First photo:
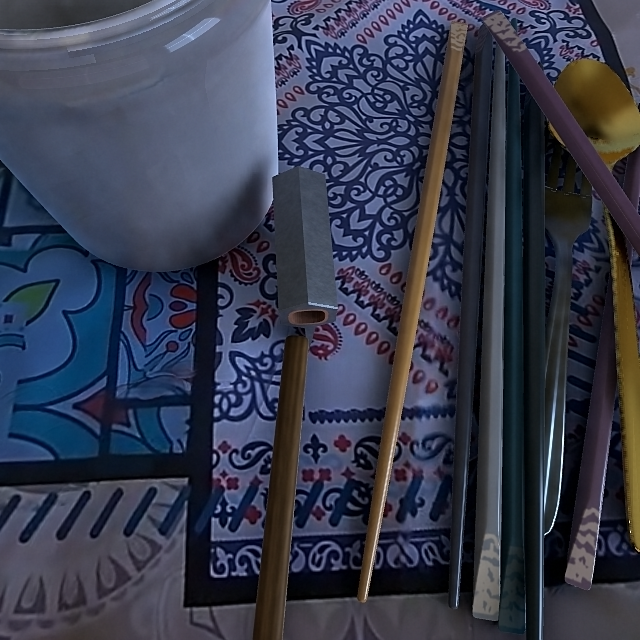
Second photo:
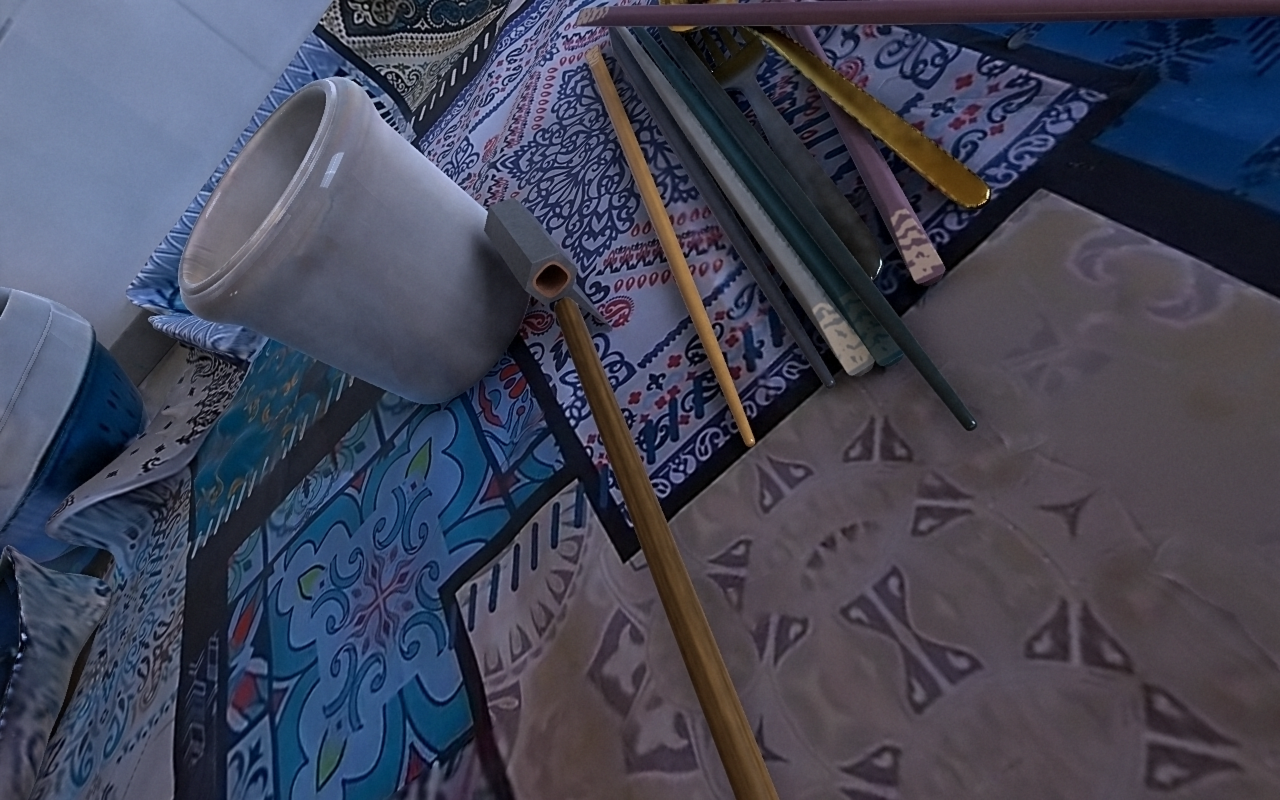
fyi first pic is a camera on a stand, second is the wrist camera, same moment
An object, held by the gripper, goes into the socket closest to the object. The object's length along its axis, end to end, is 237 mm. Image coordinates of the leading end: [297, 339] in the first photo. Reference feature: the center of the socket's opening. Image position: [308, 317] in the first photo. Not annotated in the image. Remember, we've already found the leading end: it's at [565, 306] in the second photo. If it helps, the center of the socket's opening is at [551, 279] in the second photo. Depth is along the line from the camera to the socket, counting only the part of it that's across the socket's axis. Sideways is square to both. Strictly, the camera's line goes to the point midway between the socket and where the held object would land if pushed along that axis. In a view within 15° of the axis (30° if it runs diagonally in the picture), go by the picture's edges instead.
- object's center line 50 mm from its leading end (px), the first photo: [279, 519]
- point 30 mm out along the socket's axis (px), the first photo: [315, 423]
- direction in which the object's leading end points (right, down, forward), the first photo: [0.07, -0.90, 0.43]
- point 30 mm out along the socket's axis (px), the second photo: [588, 328]
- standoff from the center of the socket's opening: 3.4 mm
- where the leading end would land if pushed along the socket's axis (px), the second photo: [561, 301]
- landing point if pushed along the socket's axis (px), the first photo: [296, 328]

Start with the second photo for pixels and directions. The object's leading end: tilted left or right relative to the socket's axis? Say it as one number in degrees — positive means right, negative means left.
9

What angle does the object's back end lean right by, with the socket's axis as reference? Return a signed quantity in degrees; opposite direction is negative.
-9

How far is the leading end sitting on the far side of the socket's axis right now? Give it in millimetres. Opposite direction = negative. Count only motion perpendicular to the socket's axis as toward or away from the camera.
9.0

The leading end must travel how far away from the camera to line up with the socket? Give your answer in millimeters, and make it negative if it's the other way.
-9.0

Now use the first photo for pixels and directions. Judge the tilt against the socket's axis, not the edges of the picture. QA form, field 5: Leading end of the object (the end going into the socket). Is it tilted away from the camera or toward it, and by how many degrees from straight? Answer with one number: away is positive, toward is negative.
4°
